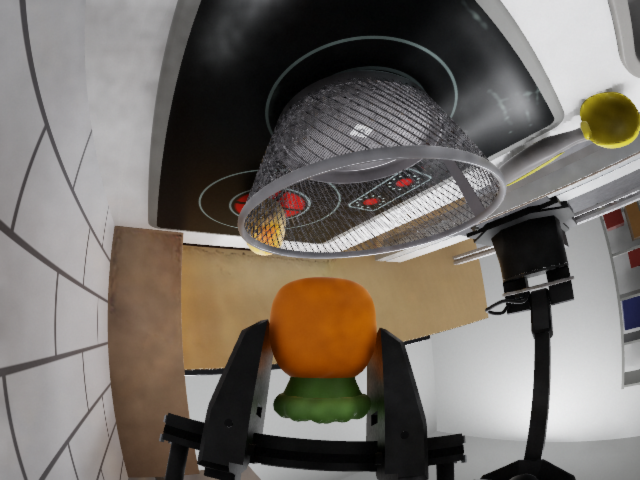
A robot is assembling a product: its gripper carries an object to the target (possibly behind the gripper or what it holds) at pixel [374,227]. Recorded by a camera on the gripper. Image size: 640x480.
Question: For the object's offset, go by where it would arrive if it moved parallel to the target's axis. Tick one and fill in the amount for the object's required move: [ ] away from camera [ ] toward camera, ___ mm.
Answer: Away from camera, 15.2 mm
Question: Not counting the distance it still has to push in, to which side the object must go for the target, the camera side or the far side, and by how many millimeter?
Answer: To the far side, 15.2 mm.
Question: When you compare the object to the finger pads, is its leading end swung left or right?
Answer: left
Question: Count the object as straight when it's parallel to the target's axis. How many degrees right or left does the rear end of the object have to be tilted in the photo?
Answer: 4° right.
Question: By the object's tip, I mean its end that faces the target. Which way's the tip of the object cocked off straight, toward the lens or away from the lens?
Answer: Away
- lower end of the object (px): x=323, y=287
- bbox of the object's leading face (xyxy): [282, 274, 364, 297]
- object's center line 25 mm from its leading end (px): x=322, y=351
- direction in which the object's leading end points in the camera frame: [0.01, -0.90, 0.44]
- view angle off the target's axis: 72 deg
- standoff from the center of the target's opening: 27.1 mm
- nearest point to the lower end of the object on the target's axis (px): x=382, y=285
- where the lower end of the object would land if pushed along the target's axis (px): x=317, y=222
